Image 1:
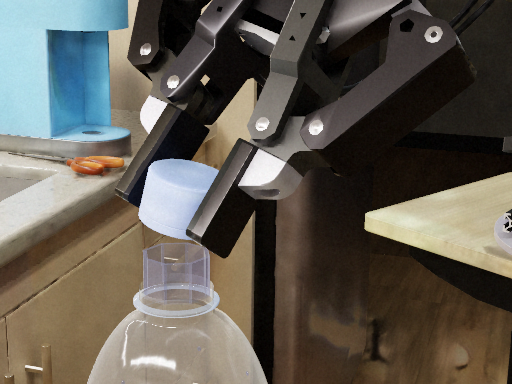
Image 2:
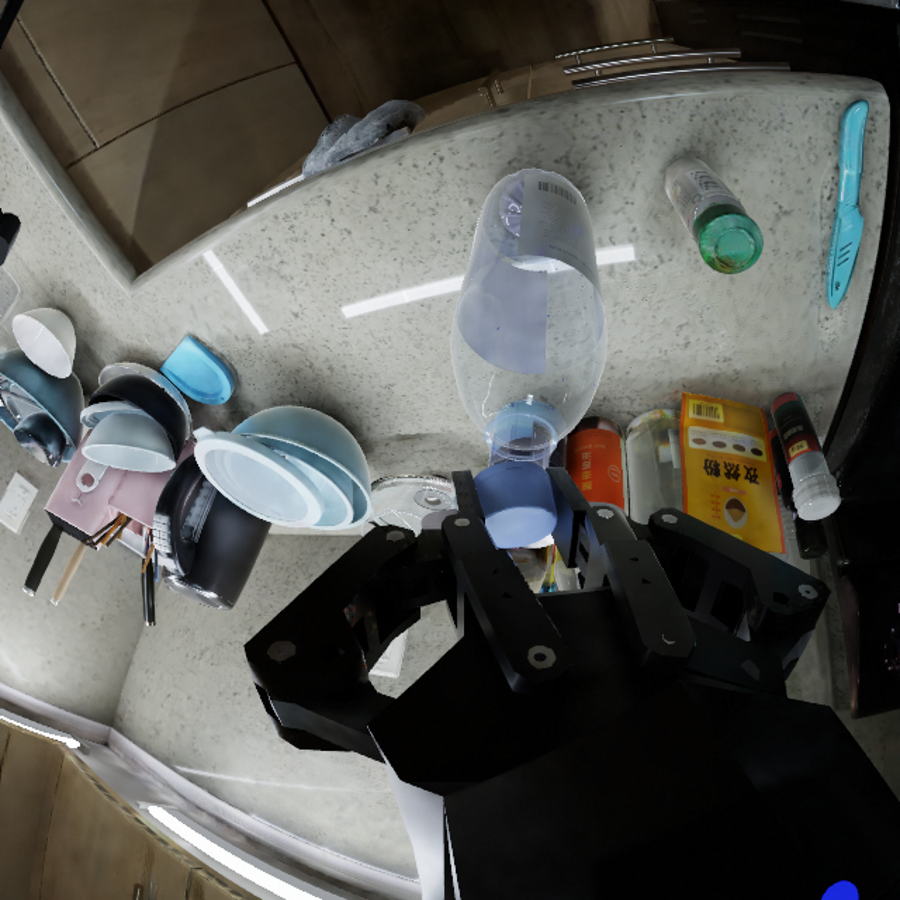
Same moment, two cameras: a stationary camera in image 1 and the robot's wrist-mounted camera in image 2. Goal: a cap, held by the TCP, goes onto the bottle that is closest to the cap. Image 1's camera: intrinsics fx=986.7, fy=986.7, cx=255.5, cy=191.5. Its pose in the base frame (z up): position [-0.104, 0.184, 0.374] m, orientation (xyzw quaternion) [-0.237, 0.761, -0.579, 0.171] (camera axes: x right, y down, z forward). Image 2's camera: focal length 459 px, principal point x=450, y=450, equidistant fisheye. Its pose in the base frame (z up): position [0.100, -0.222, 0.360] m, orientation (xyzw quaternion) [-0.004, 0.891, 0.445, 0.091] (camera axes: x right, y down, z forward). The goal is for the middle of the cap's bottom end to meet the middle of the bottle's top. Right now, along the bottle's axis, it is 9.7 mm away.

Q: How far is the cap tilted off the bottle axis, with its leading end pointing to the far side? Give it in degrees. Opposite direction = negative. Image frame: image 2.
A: +3
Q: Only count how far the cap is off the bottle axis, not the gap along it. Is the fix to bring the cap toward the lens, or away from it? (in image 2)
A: Away from the lens, 5 mm.
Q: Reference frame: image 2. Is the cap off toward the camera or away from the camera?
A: toward the camera
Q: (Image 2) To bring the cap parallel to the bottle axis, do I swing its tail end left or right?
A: left
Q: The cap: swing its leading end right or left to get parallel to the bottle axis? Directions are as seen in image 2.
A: right
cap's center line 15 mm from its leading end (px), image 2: x=515, y=520
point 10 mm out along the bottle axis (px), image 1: x=175, y=226
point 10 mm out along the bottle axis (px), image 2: x=515, y=495
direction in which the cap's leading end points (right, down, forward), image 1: [-0.22, 0.91, 0.34]
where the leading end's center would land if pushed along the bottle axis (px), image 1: x=180, y=247
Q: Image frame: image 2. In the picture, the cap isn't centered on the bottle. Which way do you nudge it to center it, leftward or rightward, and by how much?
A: Rightward, 2 mm
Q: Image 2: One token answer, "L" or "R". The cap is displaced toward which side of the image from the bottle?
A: L
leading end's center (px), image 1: x=180, y=221
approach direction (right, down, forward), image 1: [-0.01, 0.96, 0.27]
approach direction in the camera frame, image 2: [0.17, -0.79, 0.59]
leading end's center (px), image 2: x=509, y=486
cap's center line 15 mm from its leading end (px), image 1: x=188, y=183
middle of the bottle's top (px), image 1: x=176, y=253
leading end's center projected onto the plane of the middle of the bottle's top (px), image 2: x=512, y=464
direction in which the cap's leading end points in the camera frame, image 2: [-0.05, -0.76, 0.65]
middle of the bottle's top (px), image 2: x=517, y=473
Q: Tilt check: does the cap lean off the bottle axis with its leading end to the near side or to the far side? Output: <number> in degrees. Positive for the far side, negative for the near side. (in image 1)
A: +6
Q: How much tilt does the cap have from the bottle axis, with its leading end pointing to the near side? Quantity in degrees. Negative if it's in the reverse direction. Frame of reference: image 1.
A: -6
